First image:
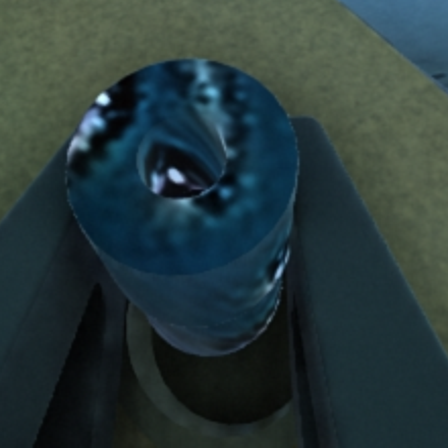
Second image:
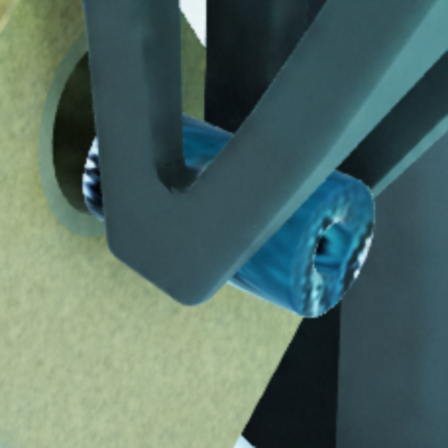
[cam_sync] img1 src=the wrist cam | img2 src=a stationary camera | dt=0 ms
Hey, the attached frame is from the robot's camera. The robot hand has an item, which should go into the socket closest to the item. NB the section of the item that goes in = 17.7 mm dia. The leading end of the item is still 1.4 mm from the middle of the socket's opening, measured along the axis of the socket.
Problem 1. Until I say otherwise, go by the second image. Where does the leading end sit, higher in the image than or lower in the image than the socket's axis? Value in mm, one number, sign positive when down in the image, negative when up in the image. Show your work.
Leading end at (122, 158), socket at (106, 126)
Gap along the axis ≈ 1.4 mm
Pushed straight in, it lands at (113, 156)
Its miss has a component of 28.1 px down in the image
Scale that way ≈ 7.98 px/mm
Offset = 28.1 / 7.98 = 3.5 mm
Answer: +3.5

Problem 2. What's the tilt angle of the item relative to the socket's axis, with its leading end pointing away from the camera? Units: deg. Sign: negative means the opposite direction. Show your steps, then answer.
If it were straight, the item would be seen about 56° from end-on
It's seen about 58° from end-on
Its rear end leans 58 - 56 = 2° away from the camera, so its leading end points towards the camera
Answer: -2

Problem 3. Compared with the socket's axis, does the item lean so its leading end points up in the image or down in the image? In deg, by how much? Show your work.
Leading end at (122, 158)
30 mm back along its center line: (315, 241)
If it were straight, that would be at (321, 201)
The difference has a component of 41.2 px down in the image
At about 8.26 px/mm, that's 41.2 / 8.26 = 5.0 mm
Its rear end leans asin(5.0 / 30) = 10° that way, so its leading end points up in the image
Answer: up, 10°

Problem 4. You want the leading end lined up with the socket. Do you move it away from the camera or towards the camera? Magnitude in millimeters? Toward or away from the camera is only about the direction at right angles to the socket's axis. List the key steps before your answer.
Leading end at (122, 158), socket at (106, 126)
Gap along the axis ≈ 1.4 mm
Pushed straight in, it lands at (113, 156)
Its miss has a component of 12.5 px away from the camera
Scale that way ≈ 4.54 px/mm
Offset = 12.5 / 4.54 = 2.8 mm
Answer: towards, 2.8 mm
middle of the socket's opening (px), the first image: (224, 319)
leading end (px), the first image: (211, 278)
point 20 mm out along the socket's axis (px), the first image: (208, 306)
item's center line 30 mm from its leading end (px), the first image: (184, 168)
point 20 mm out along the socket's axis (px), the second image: (238, 153)
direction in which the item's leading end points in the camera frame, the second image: [-0.74, -0.34, 0.58]
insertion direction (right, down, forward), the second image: [-0.77, -0.17, 0.62]
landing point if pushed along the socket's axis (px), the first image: (212, 280)

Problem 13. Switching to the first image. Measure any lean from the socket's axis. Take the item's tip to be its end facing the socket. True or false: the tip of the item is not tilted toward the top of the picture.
True

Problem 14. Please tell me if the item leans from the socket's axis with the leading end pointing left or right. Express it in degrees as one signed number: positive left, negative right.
+1
